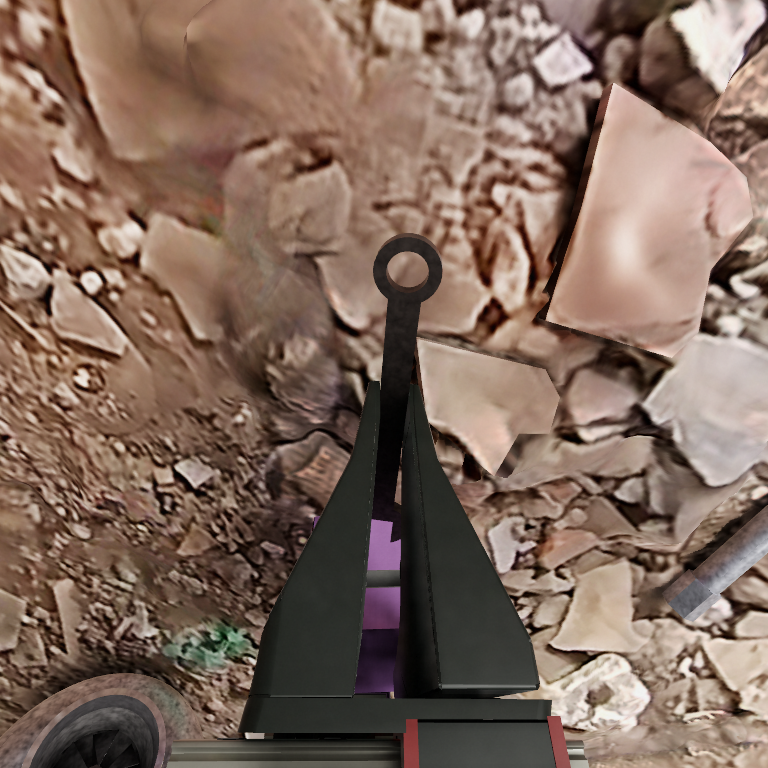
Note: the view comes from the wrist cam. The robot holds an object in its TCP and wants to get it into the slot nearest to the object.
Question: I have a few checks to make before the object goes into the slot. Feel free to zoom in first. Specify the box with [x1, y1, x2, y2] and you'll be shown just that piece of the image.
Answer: [200, 320, 520, 640]
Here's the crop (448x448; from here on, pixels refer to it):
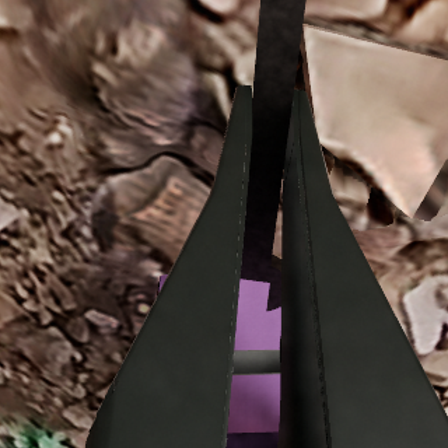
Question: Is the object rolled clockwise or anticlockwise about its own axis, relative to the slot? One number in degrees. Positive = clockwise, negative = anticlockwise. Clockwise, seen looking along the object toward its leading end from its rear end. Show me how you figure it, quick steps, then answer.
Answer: Across its leading end, its midline runs from (225, 300) to (274, 306)
Matched to the slot, that would run from (225, 303) to (274, 303)
So it's rolled about 8° clockwise
Final answer: 8
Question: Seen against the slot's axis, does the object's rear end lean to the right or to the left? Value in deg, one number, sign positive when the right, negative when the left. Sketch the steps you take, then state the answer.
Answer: Leading end at (250, 303)
50 mm back along its center line: (263, 180)
If it were straight, that would be at (254, 153)
The difference has a component of 9.5 px to the right
At about 3.87 px/mm, that's 9.5 / 3.87 = 2.5 mm
Its rear end leans asin(2.5 / 50) = 3° that way, so its leading end points to the left
Final answer: 3
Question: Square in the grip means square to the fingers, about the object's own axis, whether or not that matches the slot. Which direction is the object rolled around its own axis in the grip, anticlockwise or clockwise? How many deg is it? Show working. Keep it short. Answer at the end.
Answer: Across its leading end, its midline runs from (225, 300) to (274, 306)
Square in the fingers, that would run from (225, 302) to (274, 304)
So it's rolled about 7° clockwise
Final answer: clockwise, 7 degrees
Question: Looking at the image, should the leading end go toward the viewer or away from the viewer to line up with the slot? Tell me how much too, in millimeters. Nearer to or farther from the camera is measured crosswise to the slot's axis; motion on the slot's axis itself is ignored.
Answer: toward, 0.2 mm
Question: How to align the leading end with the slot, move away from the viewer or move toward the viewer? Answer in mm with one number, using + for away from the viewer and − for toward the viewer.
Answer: -0.2
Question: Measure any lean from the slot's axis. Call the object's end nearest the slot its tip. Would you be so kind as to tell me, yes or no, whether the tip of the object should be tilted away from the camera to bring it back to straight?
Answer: No
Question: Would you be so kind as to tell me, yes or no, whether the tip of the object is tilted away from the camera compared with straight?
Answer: Yes
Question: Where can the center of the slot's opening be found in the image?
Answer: (241, 362)
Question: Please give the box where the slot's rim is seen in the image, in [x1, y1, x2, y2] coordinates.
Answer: [195, 350, 286, 374]
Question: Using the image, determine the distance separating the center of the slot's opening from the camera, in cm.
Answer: 20.3 cm
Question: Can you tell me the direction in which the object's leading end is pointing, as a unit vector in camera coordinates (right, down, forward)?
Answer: [-0.07, 0.82, 0.57]
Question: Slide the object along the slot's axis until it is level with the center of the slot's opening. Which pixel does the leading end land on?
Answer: (248, 362)
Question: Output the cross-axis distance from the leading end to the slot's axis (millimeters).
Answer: 2.4 mm
